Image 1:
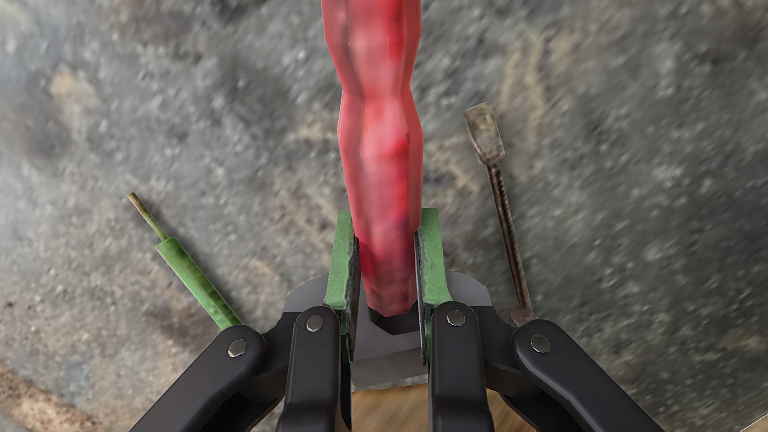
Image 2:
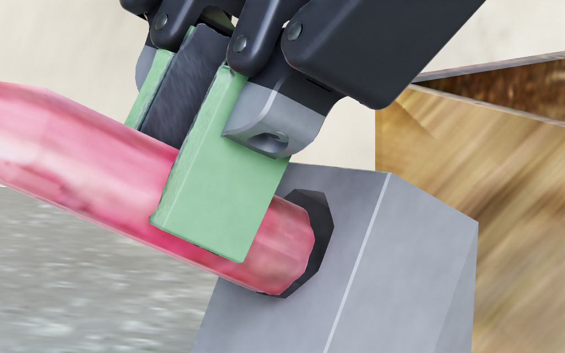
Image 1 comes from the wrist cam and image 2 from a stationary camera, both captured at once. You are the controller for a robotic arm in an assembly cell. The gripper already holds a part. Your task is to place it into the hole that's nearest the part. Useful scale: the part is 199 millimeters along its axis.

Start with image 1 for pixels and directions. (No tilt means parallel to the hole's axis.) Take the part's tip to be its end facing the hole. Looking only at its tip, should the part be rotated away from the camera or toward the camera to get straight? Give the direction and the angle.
Away from the camera, 2.3°
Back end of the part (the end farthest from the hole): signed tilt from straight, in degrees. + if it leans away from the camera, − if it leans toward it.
2.3°
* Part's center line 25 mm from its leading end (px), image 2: (209, 219)
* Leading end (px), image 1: (391, 294)
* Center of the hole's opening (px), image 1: (399, 302)
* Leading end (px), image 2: (286, 253)
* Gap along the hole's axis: 2.0 mm
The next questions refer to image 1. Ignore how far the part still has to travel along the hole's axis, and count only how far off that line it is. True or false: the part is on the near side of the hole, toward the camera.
False
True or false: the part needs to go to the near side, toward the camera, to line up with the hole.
True
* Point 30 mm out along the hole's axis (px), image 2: (201, 197)
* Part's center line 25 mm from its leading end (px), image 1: (388, 259)
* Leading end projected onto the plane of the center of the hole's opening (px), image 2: (292, 256)
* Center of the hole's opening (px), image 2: (290, 242)
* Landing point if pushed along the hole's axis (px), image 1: (392, 297)
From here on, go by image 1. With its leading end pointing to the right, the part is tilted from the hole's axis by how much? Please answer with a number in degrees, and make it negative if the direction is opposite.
-0.8
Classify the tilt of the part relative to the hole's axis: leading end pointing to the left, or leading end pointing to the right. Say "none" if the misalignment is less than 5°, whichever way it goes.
none
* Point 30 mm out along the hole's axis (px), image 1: (395, 262)
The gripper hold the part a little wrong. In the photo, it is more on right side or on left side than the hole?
Left side
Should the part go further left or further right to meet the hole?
right
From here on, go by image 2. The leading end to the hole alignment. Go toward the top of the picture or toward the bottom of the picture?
Up
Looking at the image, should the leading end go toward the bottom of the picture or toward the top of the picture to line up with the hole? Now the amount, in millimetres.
Up, 2.7 mm
